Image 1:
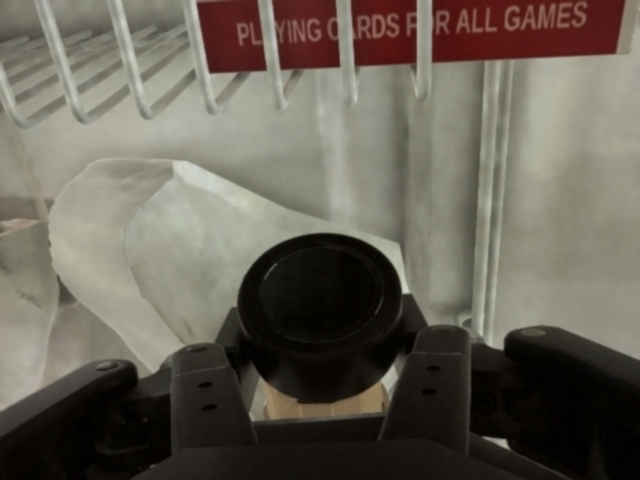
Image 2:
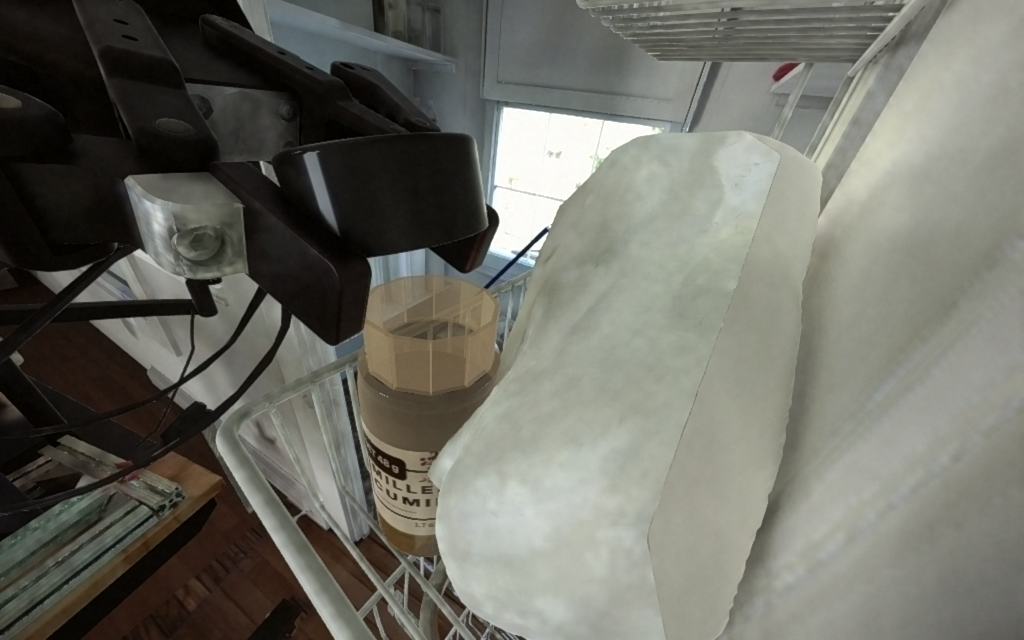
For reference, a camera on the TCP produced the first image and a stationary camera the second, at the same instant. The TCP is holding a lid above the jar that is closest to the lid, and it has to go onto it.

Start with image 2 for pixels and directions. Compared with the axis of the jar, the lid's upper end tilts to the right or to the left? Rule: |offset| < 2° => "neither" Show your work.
Lower end at [402, 237]
20 mm back along its center line: [380, 149]
If it were straight, that would be at [398, 149]
The difference has a component of 19.2 px to the left
At about 4.73 px/mm, that's 19.2 / 4.73 = 4.1 mm
Its upper end leans asin(4.1 / 20) = 12° that way, so its lower end points to the right
Final answer: left
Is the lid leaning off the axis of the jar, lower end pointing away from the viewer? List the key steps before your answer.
If it were straight, the lid would be seen about 71° from end-on
It's seen about 82° from end-on
Its upper end leans 82 - 71 = 11° away from the viewer, so its lower end points toward the viewer
Final answer: no
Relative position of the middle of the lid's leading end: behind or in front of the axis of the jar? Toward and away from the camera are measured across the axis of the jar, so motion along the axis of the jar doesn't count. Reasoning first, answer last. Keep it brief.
Image 2: lower end at [402, 237], jar at [431, 302]
Image 1: lower end at [324, 333], jar at [321, 363]
Let g be the gap along the axis, d the offset away from image 2's camera, and s the offset to the right in image 2
s ≈ -7.0 mm
In image 2 it looks 16.6 mm out along the axis: 0.87 g + 0.5 d + 0.02 s = 16.6
In image 1 it looks 8.2 mm out along the axis: 0.76 g - 0.42 d + 0.5 s = 8.2
Solving: g = 17.3 mm, d = 3.4 mm
Final answer: behind
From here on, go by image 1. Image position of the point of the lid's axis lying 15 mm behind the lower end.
[320, 301]
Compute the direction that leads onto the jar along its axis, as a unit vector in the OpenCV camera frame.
[0.09, 0.88, 0.47]
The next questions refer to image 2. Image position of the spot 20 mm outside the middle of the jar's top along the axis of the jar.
[431, 232]
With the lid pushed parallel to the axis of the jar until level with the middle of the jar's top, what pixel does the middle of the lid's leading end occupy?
[405, 296]
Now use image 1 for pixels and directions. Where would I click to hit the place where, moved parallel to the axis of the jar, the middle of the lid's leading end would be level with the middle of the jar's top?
[328, 379]
